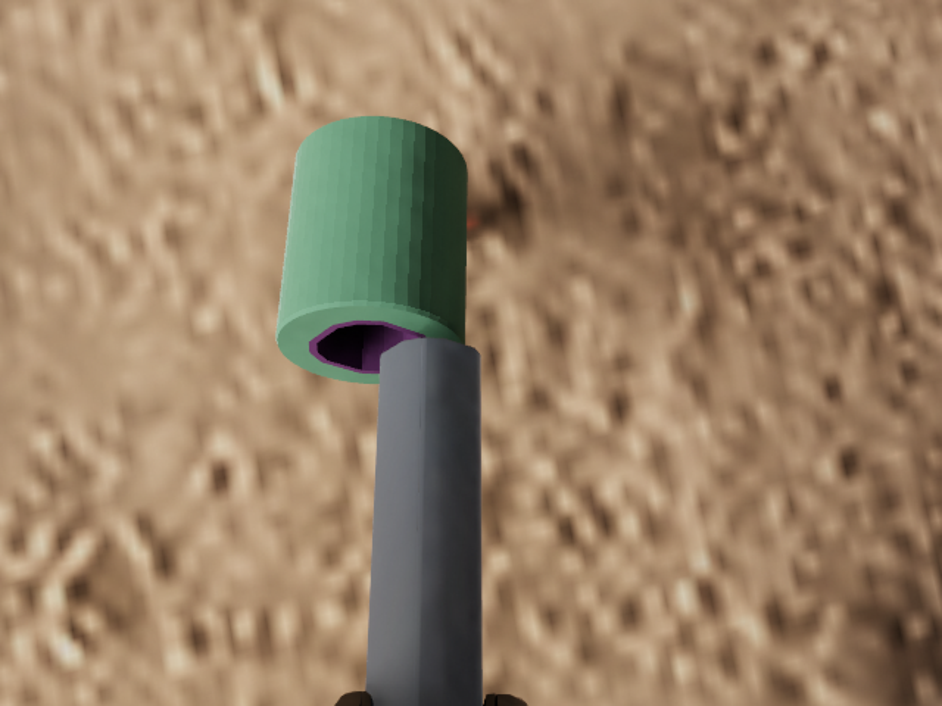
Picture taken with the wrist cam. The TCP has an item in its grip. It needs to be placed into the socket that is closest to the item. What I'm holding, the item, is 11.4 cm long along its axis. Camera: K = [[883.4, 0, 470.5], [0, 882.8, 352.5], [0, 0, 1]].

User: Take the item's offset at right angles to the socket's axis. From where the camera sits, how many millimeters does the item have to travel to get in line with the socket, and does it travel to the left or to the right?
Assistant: 7.5 mm, to the left
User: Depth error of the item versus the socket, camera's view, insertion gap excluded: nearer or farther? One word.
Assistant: nearer
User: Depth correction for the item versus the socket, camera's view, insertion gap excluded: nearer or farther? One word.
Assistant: farther
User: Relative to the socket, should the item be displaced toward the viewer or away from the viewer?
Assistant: Away from the viewer
